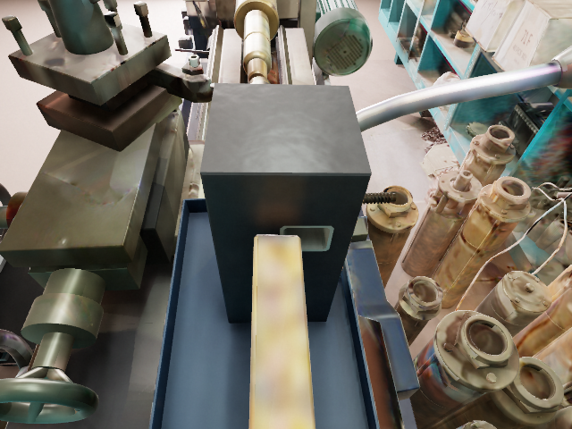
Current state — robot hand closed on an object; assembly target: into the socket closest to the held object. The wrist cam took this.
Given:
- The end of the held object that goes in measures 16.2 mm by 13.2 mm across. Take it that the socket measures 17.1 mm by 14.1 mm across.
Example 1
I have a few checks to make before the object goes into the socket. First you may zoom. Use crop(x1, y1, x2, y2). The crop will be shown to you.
crop(160, 120, 440, 400)
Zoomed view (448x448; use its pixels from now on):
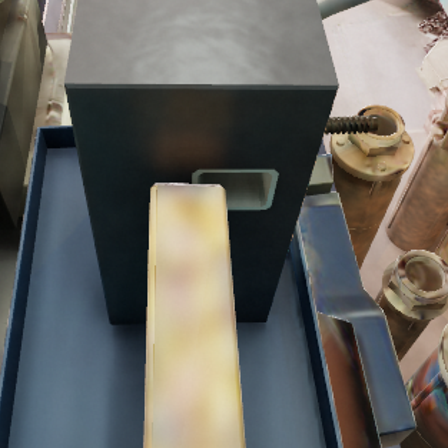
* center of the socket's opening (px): (233, 190)
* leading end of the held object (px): (186, 196)
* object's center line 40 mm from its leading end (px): (189, 390)
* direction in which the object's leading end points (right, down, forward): [-0.03, -0.84, 0.54]
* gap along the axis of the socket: 7.0 mm
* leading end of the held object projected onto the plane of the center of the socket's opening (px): (185, 170)
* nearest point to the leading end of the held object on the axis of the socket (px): (235, 215)
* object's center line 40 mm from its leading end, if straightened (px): (190, 383)

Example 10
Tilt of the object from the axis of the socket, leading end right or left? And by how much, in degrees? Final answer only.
right, 1 degree

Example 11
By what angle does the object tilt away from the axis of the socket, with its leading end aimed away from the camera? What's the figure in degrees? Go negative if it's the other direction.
-7

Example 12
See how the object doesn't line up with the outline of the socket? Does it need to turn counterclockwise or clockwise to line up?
counterclockwise

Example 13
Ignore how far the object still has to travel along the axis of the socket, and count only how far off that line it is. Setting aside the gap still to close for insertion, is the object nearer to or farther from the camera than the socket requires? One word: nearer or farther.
nearer

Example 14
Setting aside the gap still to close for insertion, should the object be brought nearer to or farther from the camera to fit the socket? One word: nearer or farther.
farther

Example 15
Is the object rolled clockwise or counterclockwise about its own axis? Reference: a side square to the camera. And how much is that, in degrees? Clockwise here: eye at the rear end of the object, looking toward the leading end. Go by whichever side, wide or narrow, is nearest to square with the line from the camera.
clockwise, 5 degrees

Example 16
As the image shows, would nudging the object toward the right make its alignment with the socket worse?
No

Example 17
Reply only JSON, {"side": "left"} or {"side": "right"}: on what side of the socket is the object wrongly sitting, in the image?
{"side": "left"}
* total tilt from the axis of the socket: 7 degrees
